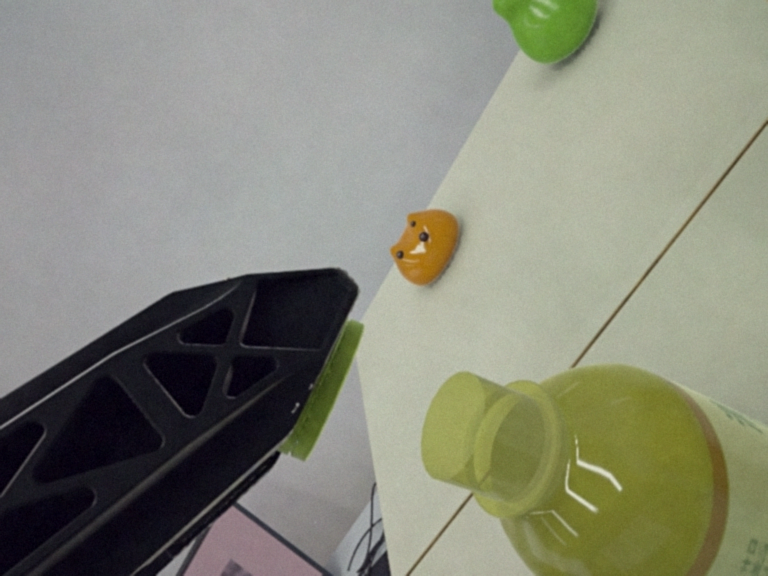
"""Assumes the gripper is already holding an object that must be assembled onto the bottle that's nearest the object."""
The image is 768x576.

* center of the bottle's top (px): [450, 423]
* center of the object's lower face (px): [336, 391]
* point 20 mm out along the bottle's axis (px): [370, 394]
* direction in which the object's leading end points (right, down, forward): [0.91, 0.41, 0.05]
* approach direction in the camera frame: [0.87, 0.38, 0.31]
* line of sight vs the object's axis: 87°
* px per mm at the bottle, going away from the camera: 2.4

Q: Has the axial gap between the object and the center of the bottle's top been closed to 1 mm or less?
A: no
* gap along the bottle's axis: 27.1 mm
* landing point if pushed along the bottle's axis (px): [447, 431]

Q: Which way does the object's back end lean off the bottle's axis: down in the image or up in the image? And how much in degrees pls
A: 4° up

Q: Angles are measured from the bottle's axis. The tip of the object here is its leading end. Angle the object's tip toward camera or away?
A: away

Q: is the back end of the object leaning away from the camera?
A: yes
